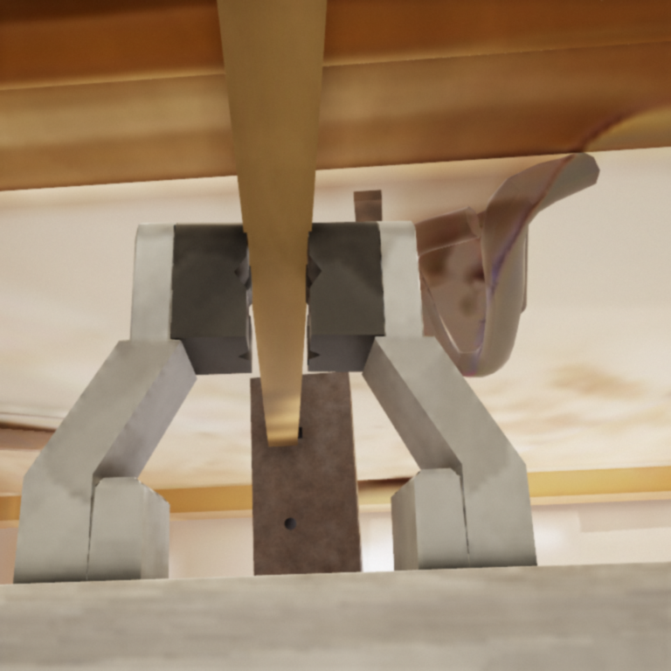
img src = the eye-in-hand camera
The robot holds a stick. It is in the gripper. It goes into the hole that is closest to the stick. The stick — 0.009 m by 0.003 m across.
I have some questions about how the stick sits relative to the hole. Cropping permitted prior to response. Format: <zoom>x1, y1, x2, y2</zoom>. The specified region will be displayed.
<zoom>250, 390, 350, 490</zoom>
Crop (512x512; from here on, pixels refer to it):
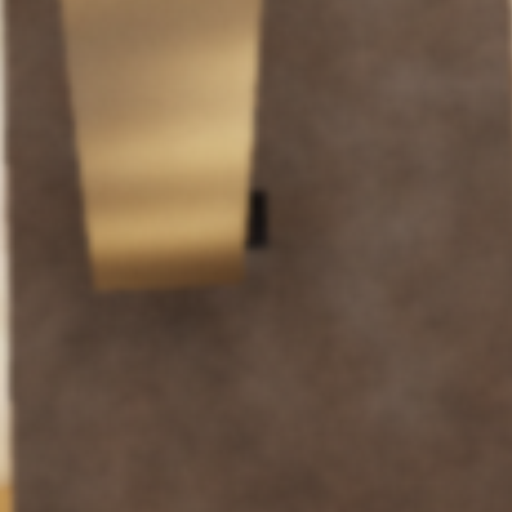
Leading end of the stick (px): (167, 263)
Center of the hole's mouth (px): (190, 223)
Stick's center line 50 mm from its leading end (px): (162, 55)
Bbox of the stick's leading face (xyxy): [93, 236, 242, 290]
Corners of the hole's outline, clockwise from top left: (113, 200), (265, 189), (268, 247), (115, 257)
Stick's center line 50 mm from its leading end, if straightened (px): (50, 45)
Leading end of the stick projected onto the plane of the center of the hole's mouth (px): (183, 291)
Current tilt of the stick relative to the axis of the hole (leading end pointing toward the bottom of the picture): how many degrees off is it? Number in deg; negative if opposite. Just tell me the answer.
-0.6
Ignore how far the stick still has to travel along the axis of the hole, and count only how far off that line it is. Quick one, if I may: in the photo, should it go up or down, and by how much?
Up, 4.4 mm
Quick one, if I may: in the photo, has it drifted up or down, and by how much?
Down, 4.4 mm
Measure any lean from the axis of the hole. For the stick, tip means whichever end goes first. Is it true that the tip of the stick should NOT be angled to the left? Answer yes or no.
yes
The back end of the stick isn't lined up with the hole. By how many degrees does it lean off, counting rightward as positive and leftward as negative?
+6.3°
